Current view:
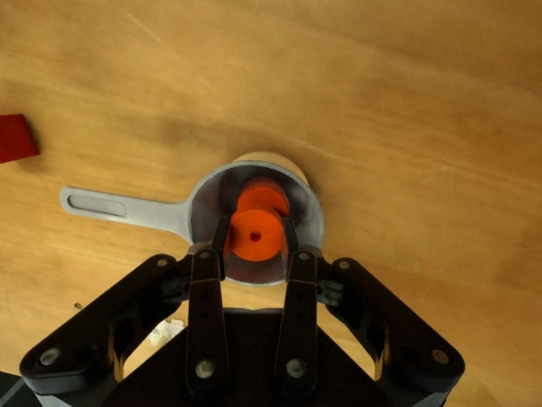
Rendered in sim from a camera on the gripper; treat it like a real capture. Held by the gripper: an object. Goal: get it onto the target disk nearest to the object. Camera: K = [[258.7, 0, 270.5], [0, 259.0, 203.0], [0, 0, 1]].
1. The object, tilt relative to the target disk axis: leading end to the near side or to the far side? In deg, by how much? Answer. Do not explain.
far side, 2.1°
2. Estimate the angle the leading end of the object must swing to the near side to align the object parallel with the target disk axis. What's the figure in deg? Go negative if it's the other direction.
2.1
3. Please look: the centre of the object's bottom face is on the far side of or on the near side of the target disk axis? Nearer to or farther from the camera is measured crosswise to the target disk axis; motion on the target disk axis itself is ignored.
far side
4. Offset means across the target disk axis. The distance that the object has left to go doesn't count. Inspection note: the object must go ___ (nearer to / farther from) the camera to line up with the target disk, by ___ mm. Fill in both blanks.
Nearer to, 6.4 mm
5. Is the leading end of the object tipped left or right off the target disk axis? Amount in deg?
left, 6.4°
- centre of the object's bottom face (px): (256, 229)
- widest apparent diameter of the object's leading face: 56 px
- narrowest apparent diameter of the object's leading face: 50 px
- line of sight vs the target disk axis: 25.0°
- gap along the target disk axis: 15.0 mm
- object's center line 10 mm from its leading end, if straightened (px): (254, 236)
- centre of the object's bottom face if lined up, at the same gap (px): (260, 221)
